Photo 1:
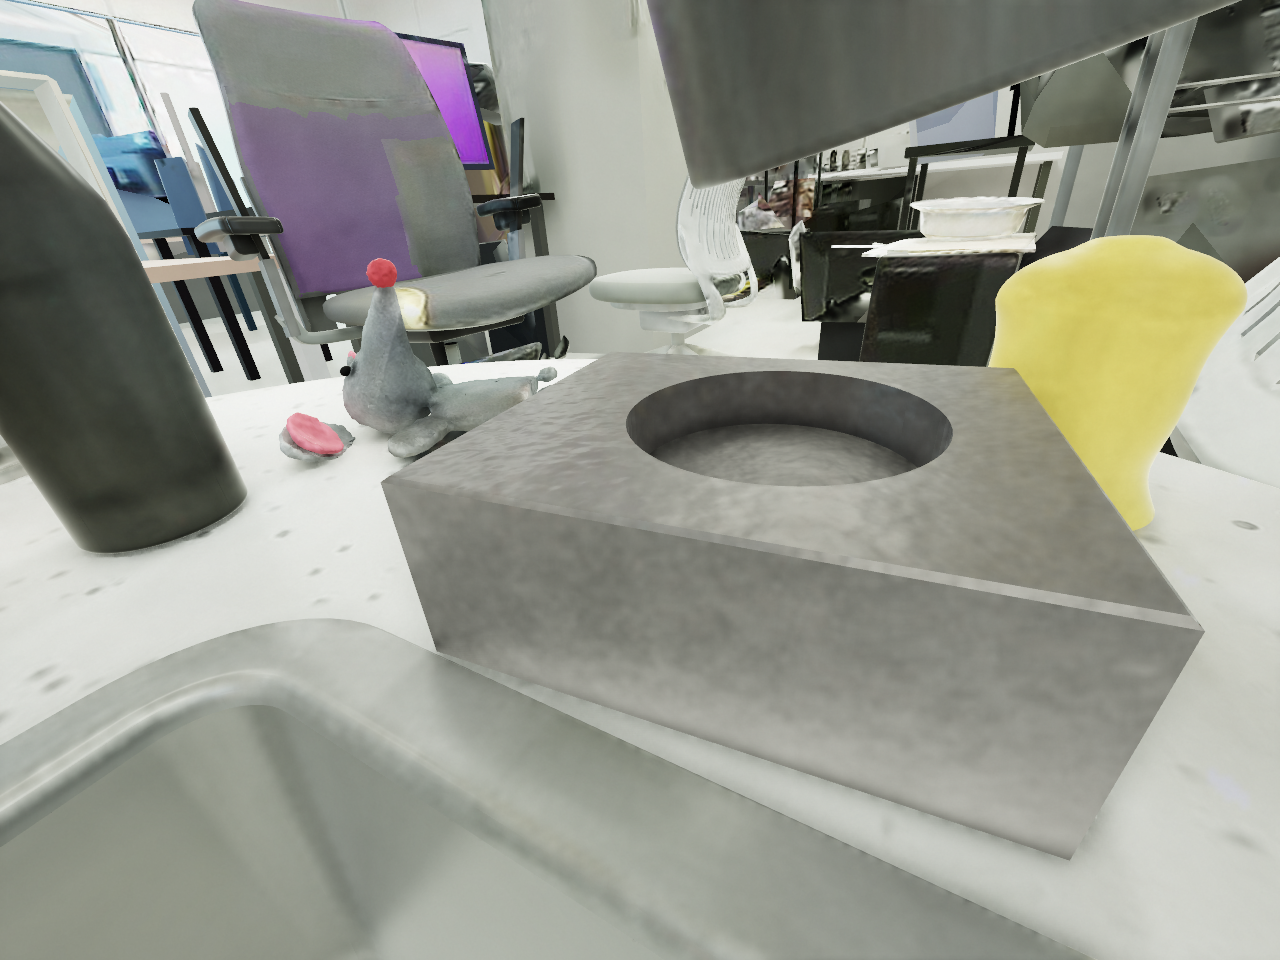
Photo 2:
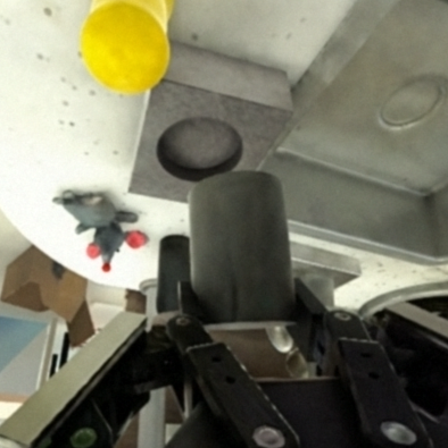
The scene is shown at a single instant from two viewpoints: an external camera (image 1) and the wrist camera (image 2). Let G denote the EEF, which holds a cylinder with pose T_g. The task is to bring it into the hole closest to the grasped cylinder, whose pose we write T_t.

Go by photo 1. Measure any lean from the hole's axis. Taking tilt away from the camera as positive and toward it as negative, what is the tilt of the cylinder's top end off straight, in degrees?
-6°
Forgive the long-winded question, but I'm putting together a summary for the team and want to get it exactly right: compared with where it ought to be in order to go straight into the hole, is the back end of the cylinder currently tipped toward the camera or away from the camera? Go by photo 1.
Toward
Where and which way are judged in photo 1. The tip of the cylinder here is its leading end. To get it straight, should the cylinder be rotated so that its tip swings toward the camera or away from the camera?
Toward the camera
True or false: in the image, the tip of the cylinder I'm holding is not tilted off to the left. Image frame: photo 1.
True
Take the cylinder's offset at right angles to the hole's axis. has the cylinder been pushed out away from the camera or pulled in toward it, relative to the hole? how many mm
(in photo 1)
pulled in toward the camera, 13.7 mm
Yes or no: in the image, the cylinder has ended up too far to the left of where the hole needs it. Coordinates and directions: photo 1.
No
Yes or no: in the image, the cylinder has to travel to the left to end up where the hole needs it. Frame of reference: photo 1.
Yes
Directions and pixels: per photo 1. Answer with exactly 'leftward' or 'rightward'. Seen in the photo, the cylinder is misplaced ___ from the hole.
rightward
